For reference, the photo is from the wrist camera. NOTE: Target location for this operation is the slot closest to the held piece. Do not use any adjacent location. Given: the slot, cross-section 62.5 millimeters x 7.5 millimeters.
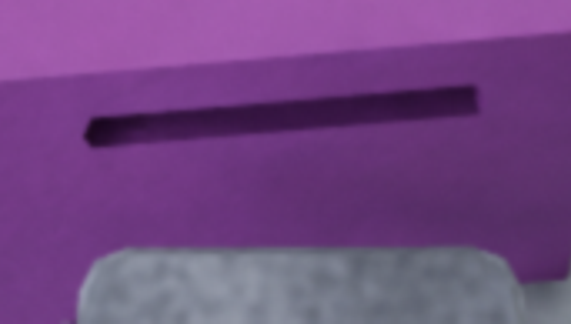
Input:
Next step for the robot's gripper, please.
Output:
Tilt the held piece's rear end 5° to the right and 10° nearer to the camera, pivoting on its leading end. Then slide it straight in.
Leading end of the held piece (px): (298, 247)
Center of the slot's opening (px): (285, 116)
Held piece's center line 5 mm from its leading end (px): (299, 283)
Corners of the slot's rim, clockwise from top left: (78, 119), (487, 83), (484, 114), (85, 148)
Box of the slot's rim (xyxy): [78, 83, 487, 148]
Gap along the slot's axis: 22.2 mm
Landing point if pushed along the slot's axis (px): (285, 116)
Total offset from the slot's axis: 0.1 mm
